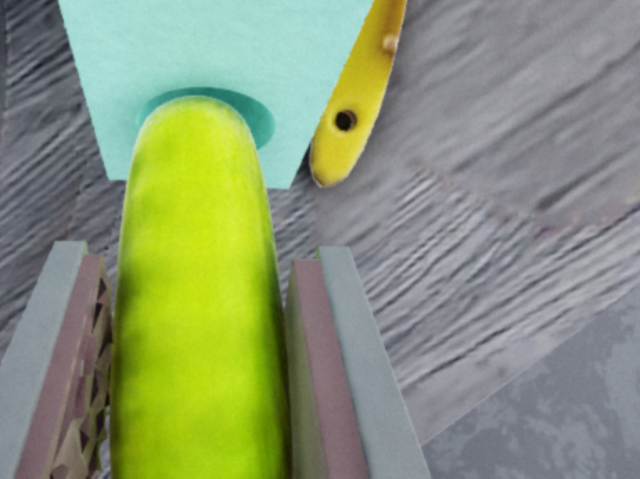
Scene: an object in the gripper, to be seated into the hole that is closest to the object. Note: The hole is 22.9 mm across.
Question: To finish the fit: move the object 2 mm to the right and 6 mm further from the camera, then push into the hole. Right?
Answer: No. Tilt the object's rear end 4 degrees to the left, pivoting on its leading end. Then make that move, and slide it straight in.
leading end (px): [194, 112]
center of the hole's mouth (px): [205, 128]
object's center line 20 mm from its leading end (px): [197, 236]
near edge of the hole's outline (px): [208, 87]
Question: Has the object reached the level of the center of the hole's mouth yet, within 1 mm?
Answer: yes
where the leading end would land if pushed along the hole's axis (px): [194, 107]
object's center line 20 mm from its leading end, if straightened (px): [186, 236]
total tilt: 4 degrees
